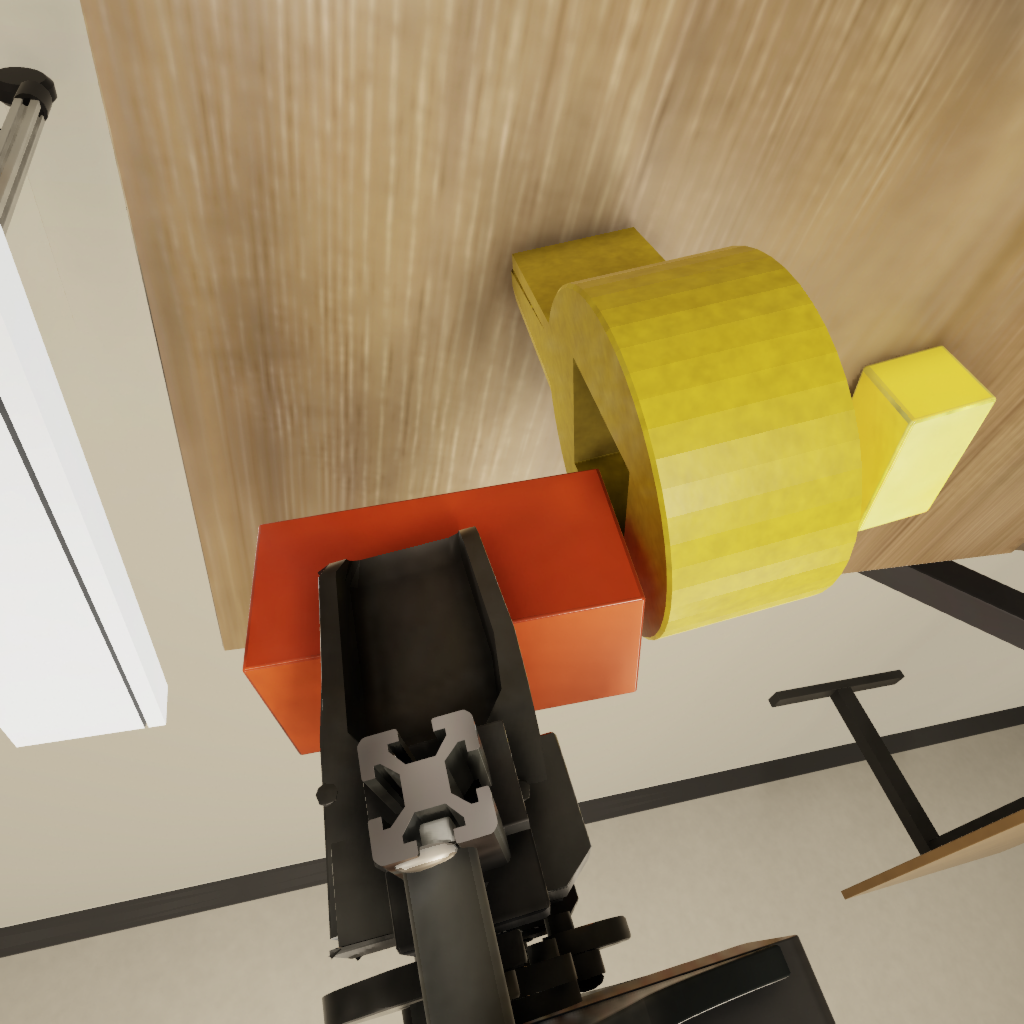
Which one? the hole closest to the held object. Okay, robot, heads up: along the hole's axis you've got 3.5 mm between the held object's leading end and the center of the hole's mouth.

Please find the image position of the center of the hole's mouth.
(597, 466)
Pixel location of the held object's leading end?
(618, 580)
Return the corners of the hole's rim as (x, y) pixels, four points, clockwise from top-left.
(572, 356), (629, 471), (621, 572), (574, 462)
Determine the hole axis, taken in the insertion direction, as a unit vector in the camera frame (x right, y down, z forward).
[0.96, -0.25, 0.09]
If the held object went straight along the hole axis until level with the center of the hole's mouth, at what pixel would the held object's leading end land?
(636, 575)
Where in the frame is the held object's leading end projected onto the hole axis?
(580, 471)
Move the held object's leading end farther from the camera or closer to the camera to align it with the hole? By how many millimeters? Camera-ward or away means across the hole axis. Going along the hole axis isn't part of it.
8 mm farther
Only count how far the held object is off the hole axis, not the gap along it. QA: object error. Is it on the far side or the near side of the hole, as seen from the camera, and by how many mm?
Near side, 8 mm
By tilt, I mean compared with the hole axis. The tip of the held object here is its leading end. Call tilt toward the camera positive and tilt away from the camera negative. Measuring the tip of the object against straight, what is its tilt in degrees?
+2.4°
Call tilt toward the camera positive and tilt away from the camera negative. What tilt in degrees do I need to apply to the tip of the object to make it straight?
-2.4°
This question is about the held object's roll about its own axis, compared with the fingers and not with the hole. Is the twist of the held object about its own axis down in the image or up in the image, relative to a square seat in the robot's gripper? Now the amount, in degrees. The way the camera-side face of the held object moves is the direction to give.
9.7° up
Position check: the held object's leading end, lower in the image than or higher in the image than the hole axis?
Lower
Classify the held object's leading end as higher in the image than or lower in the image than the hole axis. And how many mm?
21 mm lower
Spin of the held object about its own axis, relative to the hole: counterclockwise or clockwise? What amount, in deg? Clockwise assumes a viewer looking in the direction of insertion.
5.3° counterclockwise
